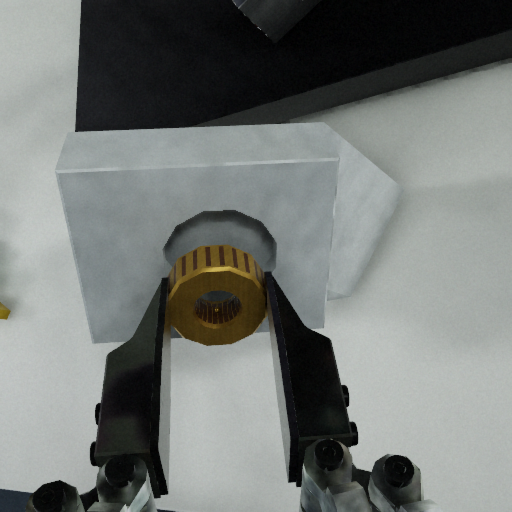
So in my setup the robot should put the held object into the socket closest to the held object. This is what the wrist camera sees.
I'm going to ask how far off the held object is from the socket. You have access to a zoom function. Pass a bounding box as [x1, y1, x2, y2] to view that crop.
[90, 180, 320, 410]
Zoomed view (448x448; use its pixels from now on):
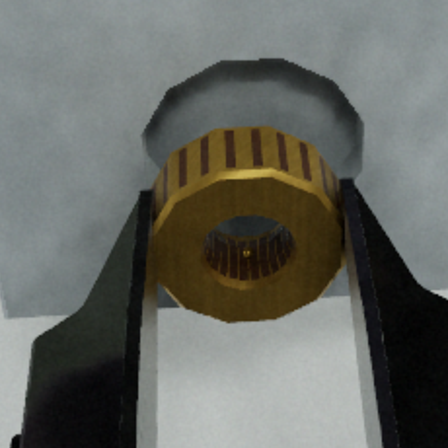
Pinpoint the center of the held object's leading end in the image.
(245, 201)
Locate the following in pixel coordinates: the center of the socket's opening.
(254, 152)
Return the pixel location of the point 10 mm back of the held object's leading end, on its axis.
(248, 244)
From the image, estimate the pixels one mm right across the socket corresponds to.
6.6
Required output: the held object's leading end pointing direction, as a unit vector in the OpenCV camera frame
[-0.09, -0.57, 0.81]
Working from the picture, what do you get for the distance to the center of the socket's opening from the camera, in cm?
18.0 cm
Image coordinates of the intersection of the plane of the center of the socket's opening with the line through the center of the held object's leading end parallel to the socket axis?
(243, 180)
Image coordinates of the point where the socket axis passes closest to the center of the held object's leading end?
(256, 173)
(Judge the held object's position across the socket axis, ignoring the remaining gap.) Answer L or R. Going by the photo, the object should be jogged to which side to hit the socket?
R
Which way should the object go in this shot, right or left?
It should go right.
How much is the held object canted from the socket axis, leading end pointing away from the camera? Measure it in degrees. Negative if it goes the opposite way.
1
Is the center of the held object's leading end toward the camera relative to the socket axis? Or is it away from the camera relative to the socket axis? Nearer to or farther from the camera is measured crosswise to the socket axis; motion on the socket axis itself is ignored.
away
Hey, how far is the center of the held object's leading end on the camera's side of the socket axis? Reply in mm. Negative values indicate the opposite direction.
-5.2
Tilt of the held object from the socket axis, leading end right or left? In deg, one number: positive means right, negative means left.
0
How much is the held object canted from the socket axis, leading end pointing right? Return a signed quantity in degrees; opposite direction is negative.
0
